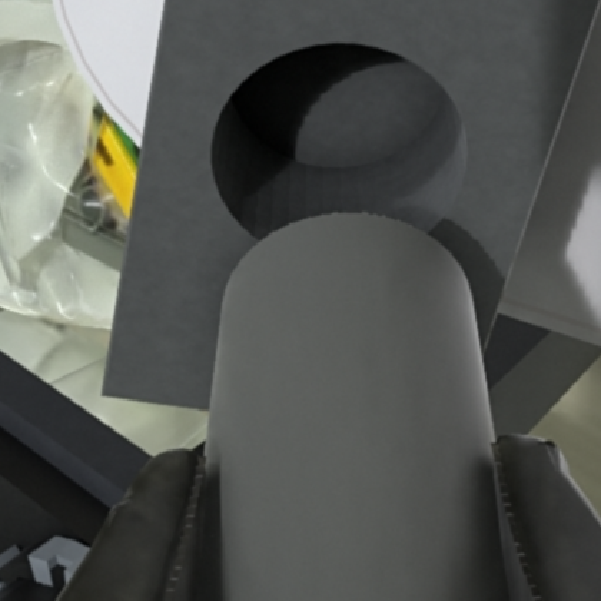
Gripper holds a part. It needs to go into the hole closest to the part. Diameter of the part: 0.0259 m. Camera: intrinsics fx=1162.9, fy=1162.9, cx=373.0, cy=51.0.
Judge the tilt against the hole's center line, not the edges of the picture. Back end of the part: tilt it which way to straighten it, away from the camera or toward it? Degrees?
Toward the camera, 3°
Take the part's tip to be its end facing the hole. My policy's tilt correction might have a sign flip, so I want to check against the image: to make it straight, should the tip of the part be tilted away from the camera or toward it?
The tip should be tilted away from the camera.
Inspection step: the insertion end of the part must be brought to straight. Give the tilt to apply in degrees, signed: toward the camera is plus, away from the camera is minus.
-3°
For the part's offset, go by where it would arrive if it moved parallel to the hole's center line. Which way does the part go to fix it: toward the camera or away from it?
Toward the camera, 11.9 mm.
